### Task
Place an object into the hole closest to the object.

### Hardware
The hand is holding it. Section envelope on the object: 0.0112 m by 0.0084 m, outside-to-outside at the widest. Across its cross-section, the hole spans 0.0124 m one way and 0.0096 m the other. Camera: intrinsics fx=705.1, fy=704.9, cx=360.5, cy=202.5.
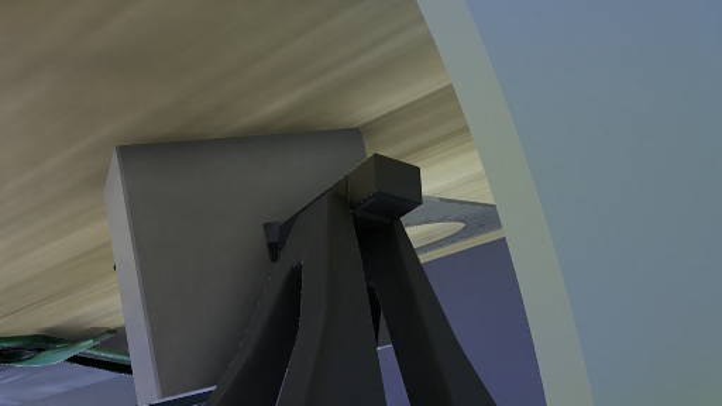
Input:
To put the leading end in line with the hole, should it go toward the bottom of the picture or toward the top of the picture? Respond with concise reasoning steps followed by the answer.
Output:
Leading end at (298, 247), hole at (291, 239)
Gap along the axis ≈ 4.3 mm
Pushed straight in, it lands at (293, 251)
Its miss has a component of 12.4 px toward the bottom of the picture
Scale that way ≈ 4.09 px/mm
Offset = 12.4 / 4.09 = 3.0 mm
So: up

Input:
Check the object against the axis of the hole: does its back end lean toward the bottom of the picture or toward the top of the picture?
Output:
up

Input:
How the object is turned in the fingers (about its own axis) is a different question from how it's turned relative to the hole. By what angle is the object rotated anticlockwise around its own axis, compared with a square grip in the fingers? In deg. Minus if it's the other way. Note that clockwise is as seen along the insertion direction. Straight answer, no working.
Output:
6

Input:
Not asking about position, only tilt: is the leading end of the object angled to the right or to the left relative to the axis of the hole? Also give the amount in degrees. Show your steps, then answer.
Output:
Leading end at (298, 247)
30 mm back along its center line: (373, 195)
If it were straight, that would be at (348, 209)
The difference has a component of 27.3 px to the right
At about 4.72 px/mm, that's 27.3 / 4.72 = 5.8 mm
Its back end leans asin(5.8 / 30) = 11° that way, so its leading end points to the left
So: left, 11°

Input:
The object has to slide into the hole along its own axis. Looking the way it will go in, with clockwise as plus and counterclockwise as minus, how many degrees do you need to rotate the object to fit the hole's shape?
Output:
-17°

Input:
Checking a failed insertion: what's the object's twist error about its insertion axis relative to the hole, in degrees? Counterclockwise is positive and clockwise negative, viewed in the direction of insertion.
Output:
-17°

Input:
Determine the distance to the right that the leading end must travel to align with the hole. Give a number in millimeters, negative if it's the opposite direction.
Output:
-0.5
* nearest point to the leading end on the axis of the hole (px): (297, 234)
